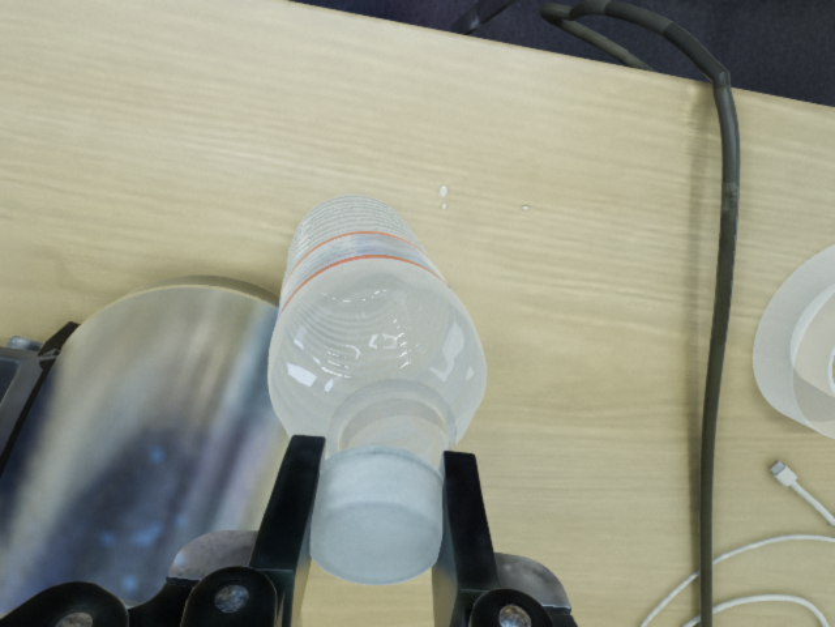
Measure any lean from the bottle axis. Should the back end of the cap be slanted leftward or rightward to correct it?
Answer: It should be slanted rightward.
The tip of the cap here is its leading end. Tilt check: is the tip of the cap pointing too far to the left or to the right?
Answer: right
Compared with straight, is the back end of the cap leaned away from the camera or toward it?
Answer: Away from the camera
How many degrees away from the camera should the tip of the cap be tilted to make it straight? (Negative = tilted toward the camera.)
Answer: 11°
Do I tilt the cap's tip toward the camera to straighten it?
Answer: No.
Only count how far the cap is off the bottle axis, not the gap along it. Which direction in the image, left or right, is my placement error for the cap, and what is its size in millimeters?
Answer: Left, 5.4 mm
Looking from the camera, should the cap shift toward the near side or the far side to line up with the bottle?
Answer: Near side
